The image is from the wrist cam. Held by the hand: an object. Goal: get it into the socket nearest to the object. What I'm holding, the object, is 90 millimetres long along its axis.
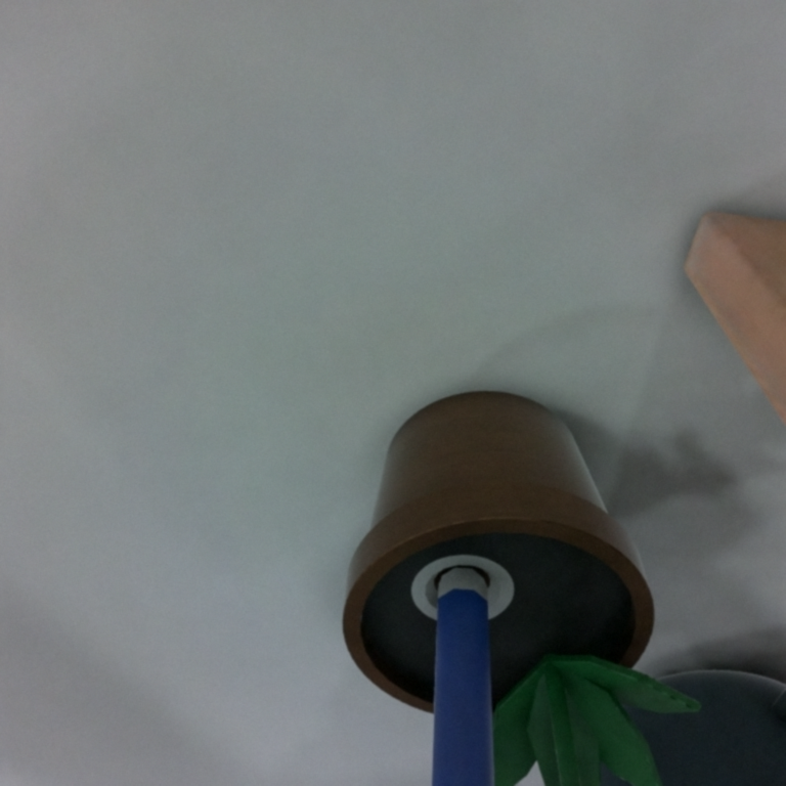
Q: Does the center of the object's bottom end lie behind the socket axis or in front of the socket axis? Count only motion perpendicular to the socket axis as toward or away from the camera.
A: in front

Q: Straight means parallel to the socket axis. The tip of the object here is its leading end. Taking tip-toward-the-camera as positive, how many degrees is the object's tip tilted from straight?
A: -3 degrees

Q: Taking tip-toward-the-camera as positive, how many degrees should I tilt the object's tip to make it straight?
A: 3 degrees

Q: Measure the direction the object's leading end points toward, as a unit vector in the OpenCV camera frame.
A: [0.07, -0.53, 0.85]

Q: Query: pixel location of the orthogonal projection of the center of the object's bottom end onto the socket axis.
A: [462, 596]

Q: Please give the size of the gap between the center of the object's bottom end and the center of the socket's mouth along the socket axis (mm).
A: 1.4 mm

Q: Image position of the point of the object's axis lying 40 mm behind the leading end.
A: [462, 752]

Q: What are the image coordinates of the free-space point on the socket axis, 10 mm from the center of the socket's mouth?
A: [464, 628]

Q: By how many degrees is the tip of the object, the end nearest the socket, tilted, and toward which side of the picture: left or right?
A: 2° to the right

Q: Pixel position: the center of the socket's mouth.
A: [462, 591]

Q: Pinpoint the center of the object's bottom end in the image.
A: [462, 582]

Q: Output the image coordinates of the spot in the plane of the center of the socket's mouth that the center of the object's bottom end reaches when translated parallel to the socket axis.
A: [462, 577]
